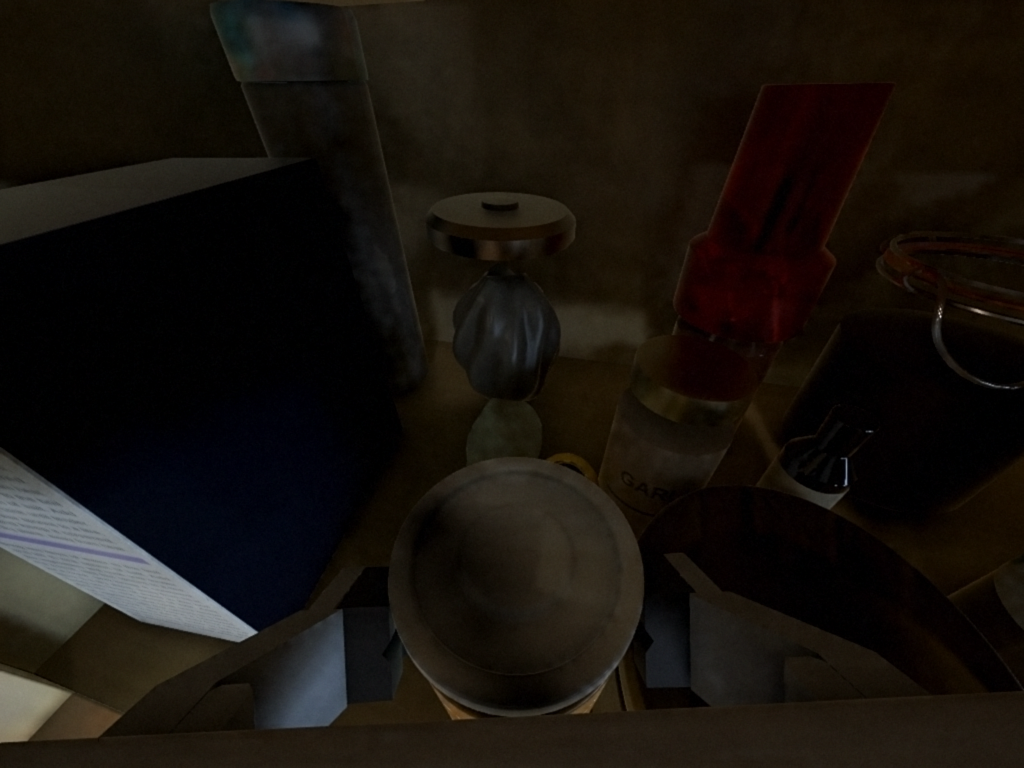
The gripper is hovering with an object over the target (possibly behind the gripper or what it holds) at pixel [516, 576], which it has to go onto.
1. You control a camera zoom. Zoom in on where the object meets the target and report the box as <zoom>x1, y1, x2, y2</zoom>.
<zoom>320, 348, 740, 768</zoom>
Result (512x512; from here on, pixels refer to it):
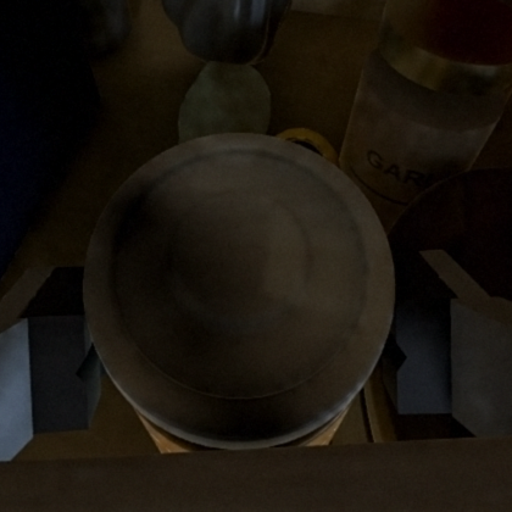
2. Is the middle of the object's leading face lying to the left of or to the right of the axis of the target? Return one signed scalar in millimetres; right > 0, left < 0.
-0.2
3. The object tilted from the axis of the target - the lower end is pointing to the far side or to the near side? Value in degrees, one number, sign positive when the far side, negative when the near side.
-4
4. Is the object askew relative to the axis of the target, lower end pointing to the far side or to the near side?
Near side
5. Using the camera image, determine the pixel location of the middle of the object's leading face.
(238, 258)
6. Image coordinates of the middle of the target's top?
(239, 278)
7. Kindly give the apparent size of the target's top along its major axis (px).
299 px
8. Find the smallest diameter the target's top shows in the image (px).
274 px
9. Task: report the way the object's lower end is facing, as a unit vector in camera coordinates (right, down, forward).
[0.01, 0.81, 0.58]
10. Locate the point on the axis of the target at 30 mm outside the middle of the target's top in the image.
(238, 181)
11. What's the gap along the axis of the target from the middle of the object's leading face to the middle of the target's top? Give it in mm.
7.4 mm
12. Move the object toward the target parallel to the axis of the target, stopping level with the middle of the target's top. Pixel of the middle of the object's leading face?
(238, 277)
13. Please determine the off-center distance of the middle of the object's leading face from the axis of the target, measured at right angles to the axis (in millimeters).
0.2 mm
